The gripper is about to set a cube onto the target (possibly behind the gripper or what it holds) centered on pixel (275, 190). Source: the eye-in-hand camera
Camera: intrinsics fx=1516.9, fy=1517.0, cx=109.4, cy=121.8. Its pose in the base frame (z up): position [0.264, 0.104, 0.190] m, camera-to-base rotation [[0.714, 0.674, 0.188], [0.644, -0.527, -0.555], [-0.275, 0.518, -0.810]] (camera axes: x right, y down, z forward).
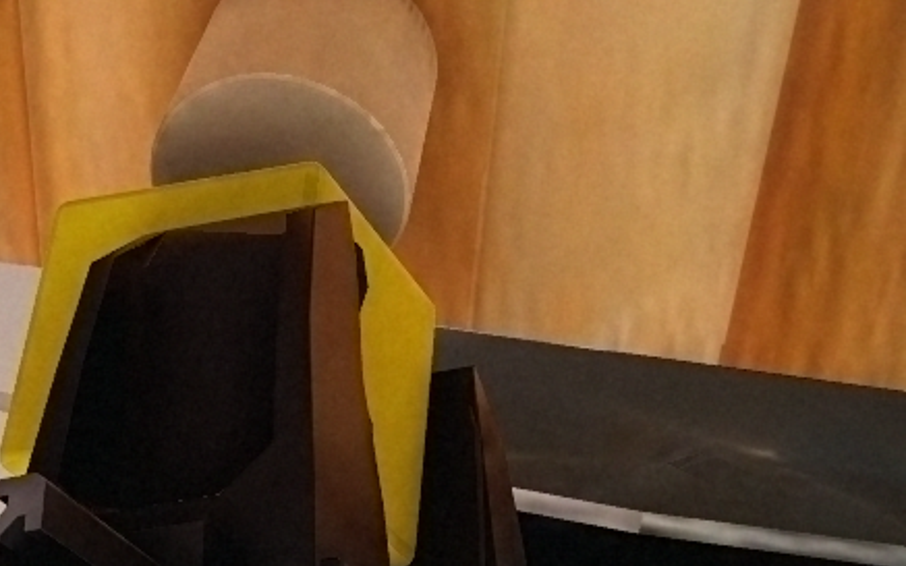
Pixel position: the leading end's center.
[249, 251]

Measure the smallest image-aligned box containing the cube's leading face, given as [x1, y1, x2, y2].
[53, 153, 440, 329]

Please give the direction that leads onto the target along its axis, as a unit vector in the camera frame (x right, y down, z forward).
[0.27, -0.52, 0.81]

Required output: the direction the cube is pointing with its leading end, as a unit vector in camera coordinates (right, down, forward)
[0.18, -0.82, 0.54]

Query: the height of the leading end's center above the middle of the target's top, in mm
11.6 mm

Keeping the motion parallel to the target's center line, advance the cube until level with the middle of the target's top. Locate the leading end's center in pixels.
[270, 188]

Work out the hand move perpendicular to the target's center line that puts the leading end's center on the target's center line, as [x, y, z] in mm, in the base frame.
[0.5, 0.3, 0.0]

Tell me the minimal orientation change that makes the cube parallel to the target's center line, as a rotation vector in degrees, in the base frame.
[-15, -19, 0]

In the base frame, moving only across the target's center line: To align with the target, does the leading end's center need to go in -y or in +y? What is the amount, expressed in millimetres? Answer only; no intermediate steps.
+y, 0.3 mm

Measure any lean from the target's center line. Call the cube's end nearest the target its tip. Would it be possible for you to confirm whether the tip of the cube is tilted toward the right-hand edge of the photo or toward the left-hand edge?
It is tilted toward the left-hand edge.

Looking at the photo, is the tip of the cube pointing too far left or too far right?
It's pointing too far left.

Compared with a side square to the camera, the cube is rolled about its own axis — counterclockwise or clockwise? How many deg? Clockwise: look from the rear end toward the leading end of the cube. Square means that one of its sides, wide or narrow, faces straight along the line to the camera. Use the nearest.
Counterclockwise, 31 degrees

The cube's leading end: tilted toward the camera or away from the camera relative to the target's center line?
Toward
